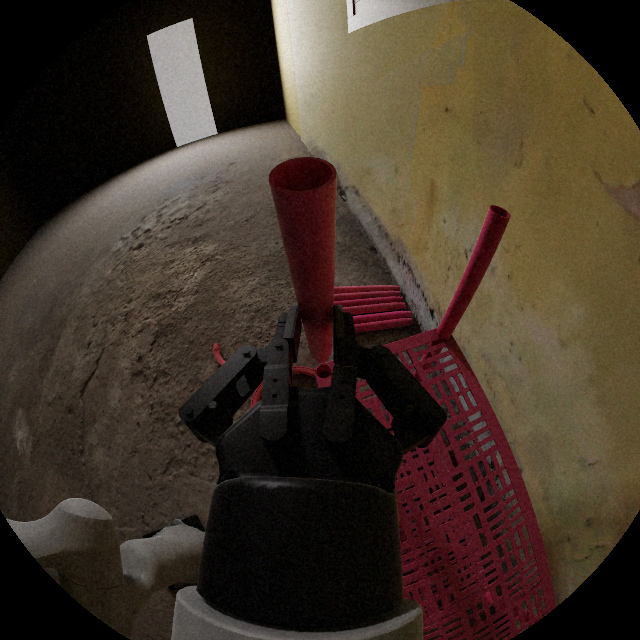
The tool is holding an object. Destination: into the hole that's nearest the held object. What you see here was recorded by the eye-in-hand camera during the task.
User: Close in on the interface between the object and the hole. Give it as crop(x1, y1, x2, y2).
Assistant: crop(270, 300, 370, 400)
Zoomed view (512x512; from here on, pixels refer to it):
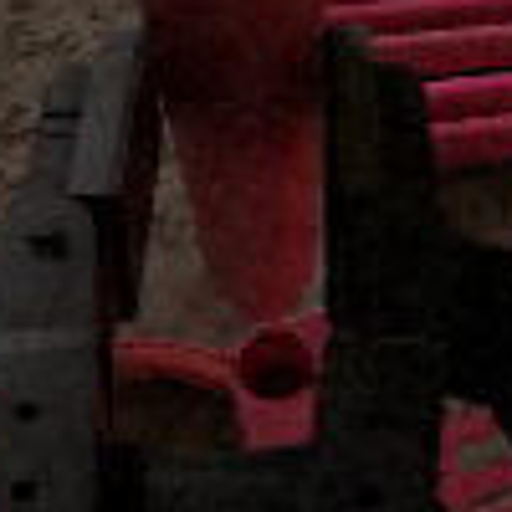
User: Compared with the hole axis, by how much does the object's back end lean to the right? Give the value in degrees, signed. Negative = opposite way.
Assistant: 1
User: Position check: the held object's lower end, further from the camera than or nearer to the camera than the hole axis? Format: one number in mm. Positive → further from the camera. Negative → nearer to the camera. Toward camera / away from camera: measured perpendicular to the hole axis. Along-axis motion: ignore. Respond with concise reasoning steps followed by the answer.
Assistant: Lower end at [263, 286], hole at [275, 365]
Gap along the axis ≈ 56.2 mm
Pushed straight in, it lands at [277, 382]
Its miss has a component of 16.8 px nearer to the camera
Scale that way ≈ 3.3 px/mm
Offset = 16.8 / 3.3 = 5.1 mm
So: -5.1
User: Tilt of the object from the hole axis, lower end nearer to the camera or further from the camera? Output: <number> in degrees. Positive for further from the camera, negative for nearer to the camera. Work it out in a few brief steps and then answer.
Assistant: Lower end at [263, 286]
50 mm back along its center line: [256, 221]
If it were straight, that would be at [247, 171]
The difference has a component of 47.5 px nearer to the camera
At about 4.19 px/mm, that's 47.5 / 4.19 = 11.3 mm
Its back end leans asin(11.3 / 50) = 13° that way, so its lower end points further from the camera
So: 13
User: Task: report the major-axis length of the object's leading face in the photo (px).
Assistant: 76
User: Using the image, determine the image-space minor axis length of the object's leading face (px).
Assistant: 73
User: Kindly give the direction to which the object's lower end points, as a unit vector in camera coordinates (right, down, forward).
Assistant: [0.03, 0.39, 0.92]
